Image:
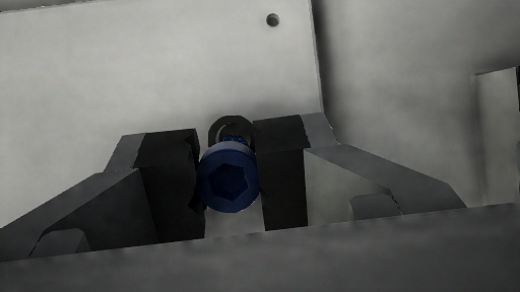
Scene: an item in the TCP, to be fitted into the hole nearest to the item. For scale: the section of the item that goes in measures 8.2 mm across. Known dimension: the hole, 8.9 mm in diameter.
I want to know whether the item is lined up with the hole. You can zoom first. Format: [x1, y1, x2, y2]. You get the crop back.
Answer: [180, 90, 290, 200]
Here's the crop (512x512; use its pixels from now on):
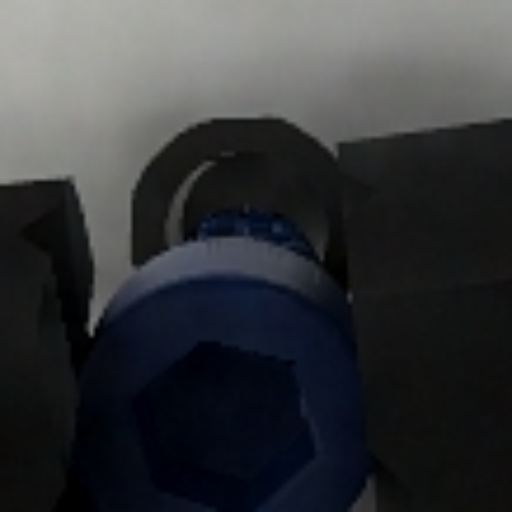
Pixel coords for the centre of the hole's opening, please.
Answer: [246, 232]
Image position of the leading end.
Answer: [247, 279]
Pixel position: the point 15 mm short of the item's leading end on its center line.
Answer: [236, 347]
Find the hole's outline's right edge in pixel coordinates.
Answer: [327, 232]
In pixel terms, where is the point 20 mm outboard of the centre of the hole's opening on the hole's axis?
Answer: [223, 249]
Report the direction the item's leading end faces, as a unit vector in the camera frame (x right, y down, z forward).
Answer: [-0.03, -0.20, 0.98]
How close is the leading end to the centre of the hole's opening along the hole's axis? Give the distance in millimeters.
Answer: Unclear from nearly end-on: probably 0 to 9 mm. A look from the side would help.
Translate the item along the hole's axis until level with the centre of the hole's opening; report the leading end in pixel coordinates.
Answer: [248, 277]
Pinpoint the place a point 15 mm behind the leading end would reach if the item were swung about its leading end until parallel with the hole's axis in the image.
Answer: [230, 299]
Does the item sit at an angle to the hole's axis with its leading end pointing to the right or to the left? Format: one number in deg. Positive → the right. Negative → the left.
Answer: -1
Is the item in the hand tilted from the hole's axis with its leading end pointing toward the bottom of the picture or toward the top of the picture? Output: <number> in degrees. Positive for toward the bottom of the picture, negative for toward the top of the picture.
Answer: -9
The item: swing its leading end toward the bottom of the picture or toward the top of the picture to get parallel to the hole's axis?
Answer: Down
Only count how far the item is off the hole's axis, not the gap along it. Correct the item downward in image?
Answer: No
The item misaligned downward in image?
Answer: Yes
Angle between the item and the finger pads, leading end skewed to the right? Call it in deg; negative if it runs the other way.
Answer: 0
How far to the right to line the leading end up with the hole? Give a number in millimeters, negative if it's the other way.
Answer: -0.1
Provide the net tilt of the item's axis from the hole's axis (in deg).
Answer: 9
